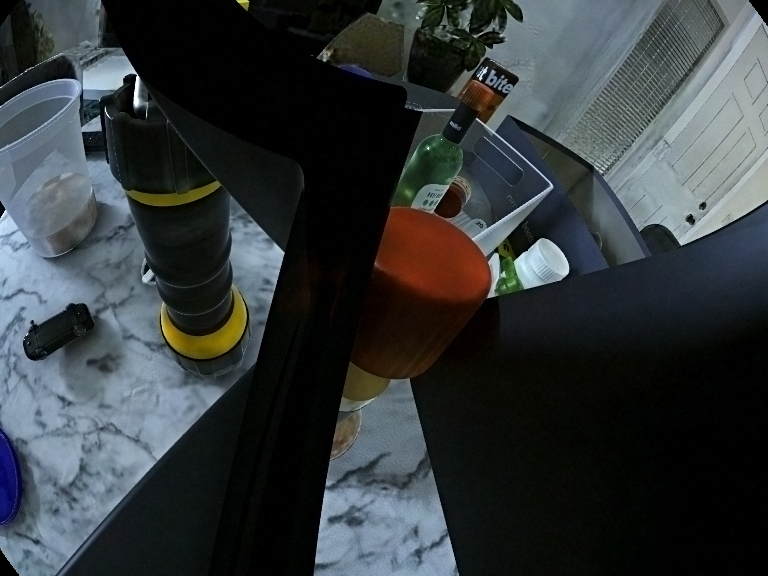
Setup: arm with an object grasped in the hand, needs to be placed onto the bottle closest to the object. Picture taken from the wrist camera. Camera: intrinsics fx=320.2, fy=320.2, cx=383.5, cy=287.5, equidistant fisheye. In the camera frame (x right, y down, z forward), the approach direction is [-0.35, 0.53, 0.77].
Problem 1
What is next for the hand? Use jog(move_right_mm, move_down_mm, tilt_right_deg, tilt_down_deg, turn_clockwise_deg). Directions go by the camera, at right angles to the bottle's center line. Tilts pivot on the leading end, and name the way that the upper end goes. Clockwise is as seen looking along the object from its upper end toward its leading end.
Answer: jog(1.3, -1.1, 1, 10, 0)
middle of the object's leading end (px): (386, 328)
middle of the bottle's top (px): (357, 364)
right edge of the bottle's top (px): (392, 369)
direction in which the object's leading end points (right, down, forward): [-0.33, 0.67, 0.67]
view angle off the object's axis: 42 degrees
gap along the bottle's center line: 25.3 mm
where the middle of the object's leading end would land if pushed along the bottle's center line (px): (352, 367)
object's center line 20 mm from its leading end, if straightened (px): (432, 272)
